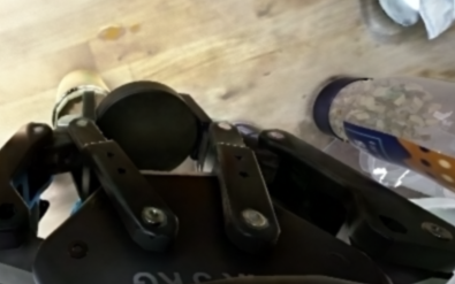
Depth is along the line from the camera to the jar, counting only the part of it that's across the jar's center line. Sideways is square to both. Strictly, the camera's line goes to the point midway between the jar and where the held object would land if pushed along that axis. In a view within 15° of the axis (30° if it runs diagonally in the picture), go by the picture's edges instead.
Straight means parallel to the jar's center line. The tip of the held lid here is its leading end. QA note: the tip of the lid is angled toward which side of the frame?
Right
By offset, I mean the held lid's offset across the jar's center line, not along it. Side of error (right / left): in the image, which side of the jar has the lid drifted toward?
Right
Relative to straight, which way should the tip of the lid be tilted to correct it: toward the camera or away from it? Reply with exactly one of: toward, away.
away
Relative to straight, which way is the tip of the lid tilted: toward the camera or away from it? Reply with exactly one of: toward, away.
toward
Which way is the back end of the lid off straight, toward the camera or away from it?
Away from the camera, by 7°.
